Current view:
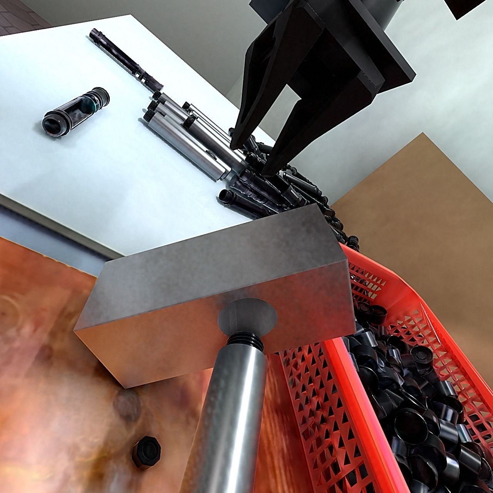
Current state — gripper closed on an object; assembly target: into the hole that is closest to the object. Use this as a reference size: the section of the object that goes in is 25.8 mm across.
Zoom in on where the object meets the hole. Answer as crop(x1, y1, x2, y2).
crop(80, 180, 370, 470)
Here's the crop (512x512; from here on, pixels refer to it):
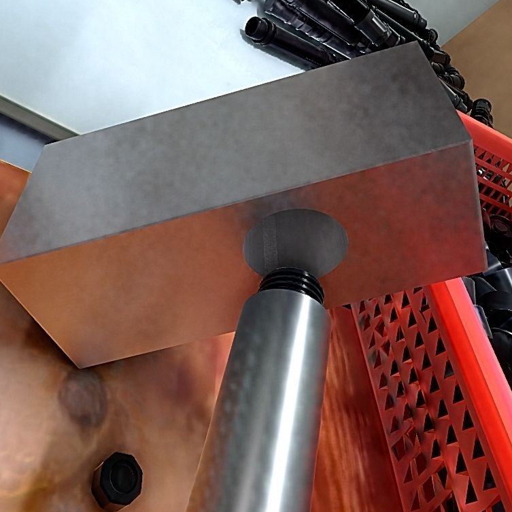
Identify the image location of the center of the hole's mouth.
[295, 247]
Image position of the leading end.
[292, 287]
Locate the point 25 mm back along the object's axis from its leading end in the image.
[277, 362]
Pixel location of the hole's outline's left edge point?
[242, 253]
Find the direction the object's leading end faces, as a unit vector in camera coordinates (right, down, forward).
[0.15, -0.55, 0.82]
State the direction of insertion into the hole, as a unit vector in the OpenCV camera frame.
[-0.07, -0.56, 0.82]
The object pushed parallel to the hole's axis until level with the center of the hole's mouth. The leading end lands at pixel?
[291, 274]
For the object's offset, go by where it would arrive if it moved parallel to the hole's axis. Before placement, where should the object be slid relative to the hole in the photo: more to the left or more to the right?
It should be slid more to the right.
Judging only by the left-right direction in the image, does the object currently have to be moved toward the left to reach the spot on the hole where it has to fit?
No
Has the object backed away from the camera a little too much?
Yes
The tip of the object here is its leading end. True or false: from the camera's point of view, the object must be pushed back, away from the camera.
False
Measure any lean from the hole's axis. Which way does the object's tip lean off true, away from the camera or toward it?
Away
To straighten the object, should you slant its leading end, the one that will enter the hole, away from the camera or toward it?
toward
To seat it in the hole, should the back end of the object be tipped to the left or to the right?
right
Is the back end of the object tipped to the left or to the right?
left
